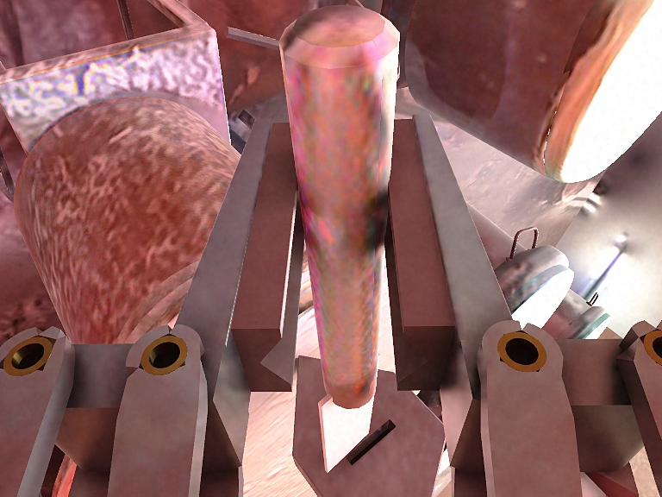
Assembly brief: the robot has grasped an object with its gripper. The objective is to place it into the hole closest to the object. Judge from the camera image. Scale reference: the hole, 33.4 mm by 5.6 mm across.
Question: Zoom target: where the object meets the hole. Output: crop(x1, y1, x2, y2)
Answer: crop(240, 337, 400, 497)
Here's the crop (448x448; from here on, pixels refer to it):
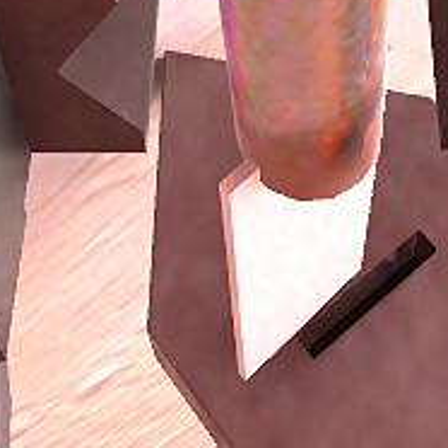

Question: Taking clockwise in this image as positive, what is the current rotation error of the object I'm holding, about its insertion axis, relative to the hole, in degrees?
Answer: -3.3°

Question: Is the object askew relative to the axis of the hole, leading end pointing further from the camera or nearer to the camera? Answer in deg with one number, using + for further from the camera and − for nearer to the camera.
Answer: 0.8

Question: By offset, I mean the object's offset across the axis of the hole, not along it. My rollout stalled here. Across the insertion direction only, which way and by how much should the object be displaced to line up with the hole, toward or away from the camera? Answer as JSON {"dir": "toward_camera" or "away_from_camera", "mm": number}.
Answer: {"dir": "away_from_camera", "mm": 10.2}
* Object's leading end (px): (301, 319)
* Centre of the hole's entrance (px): (367, 292)
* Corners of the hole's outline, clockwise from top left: (295, 336), (419, 228), (438, 250), (313, 359)
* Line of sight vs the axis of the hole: 18.0°
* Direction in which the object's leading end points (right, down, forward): [0.03, 0.63, 0.78]
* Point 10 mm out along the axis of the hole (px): (369, 275)
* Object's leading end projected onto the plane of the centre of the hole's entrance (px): (301, 340)
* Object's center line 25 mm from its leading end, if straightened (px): (300, 273)
